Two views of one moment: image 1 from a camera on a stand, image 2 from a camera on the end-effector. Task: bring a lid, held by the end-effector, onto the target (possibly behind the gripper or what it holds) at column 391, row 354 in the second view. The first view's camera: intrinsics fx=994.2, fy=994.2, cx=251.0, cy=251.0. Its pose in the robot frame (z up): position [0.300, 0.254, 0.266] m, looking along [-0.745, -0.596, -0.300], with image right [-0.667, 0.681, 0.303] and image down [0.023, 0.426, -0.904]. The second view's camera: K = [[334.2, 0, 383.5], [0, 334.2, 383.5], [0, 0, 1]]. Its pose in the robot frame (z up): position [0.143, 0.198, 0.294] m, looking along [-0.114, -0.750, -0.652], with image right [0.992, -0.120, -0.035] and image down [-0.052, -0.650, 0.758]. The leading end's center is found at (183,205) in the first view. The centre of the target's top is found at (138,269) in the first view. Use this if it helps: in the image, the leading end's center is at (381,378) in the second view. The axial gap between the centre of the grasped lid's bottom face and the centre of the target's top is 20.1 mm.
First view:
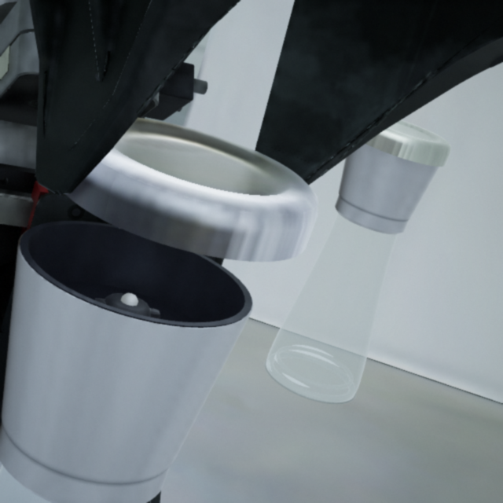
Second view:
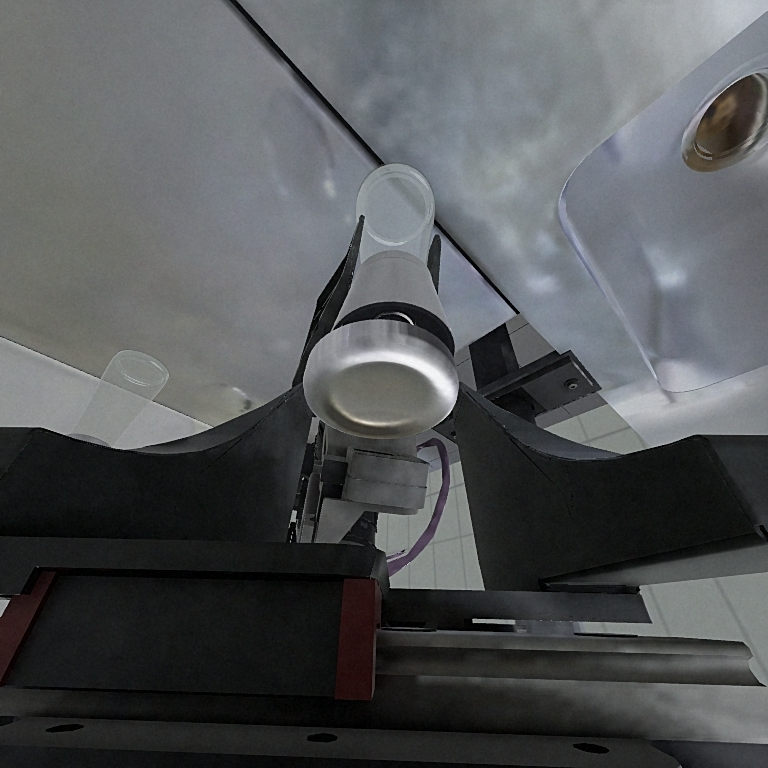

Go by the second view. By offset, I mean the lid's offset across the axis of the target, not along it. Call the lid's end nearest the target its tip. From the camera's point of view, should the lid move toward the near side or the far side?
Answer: Toward the far side.

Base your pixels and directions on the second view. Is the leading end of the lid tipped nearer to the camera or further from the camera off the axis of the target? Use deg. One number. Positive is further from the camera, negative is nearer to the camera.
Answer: 0

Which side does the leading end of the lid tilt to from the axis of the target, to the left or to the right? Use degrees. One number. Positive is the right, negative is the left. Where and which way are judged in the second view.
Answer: -1
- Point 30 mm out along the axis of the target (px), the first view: (171,160)
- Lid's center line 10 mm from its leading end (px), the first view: (194,168)
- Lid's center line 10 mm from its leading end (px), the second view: (380,396)
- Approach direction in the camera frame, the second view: [0.04, -0.76, 0.65]
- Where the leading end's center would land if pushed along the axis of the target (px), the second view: (382,346)
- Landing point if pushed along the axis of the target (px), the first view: (161,277)
